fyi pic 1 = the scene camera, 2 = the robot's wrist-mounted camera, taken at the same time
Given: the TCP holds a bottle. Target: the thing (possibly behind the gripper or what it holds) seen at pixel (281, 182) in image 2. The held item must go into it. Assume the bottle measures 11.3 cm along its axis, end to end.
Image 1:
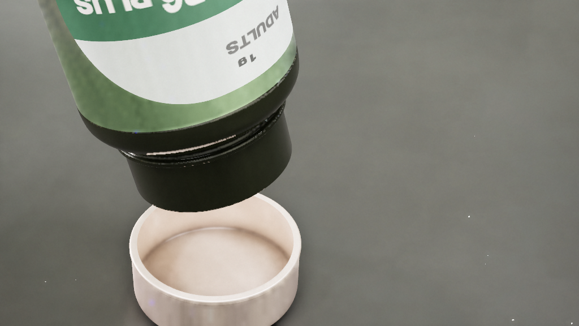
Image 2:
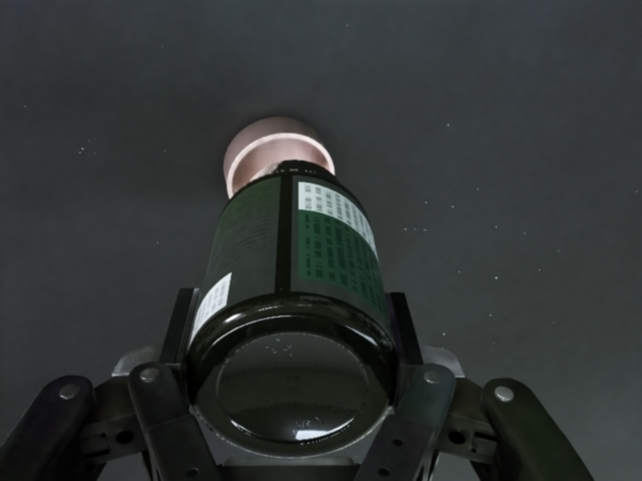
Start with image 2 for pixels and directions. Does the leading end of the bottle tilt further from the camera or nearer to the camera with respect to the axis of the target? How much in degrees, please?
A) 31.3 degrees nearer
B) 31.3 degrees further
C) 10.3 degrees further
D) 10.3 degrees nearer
C

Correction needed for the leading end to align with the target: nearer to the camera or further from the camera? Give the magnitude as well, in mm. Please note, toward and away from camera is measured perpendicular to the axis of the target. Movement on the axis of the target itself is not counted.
3.4 mm further

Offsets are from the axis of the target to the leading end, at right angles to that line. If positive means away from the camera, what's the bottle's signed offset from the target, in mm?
-3.4 mm
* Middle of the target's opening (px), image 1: (215,240)
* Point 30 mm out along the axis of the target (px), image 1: (214,165)
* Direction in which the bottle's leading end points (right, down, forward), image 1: [0.20, 0.80, 0.56]

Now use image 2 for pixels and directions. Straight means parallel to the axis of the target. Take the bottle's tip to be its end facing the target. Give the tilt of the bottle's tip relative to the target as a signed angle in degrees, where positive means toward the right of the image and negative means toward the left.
+9.7°

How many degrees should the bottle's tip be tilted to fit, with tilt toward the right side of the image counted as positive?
-9.7°
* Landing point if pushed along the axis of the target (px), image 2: (282,175)
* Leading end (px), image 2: (294,208)
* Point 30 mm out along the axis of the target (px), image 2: (294,217)
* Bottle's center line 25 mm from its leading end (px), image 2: (294,237)
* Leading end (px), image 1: (213,162)
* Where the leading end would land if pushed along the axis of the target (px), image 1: (214,232)
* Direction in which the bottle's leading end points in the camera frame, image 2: [-0.03, -0.52, 0.85]
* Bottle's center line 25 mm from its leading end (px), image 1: (192,92)
